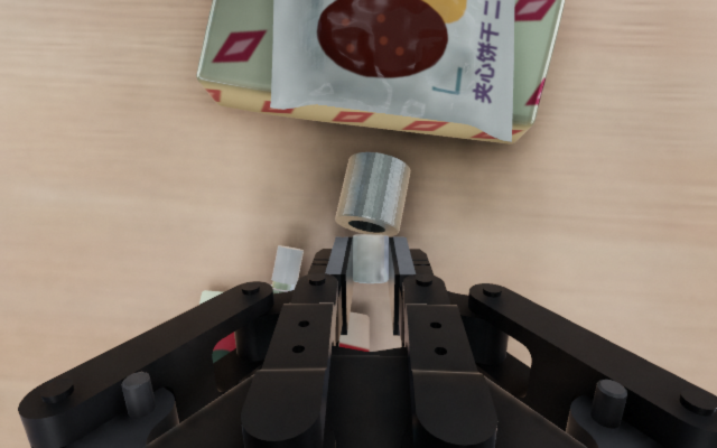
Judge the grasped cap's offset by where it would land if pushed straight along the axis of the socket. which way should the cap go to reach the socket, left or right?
left
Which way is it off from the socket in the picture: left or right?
Right
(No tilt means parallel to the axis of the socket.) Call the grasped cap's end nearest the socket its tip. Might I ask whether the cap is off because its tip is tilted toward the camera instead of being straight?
Yes
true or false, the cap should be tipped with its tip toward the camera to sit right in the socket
false
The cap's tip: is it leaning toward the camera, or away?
toward
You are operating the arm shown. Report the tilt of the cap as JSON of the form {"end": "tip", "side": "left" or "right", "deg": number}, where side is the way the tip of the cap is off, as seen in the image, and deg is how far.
{"end": "tip", "side": "left", "deg": 11}
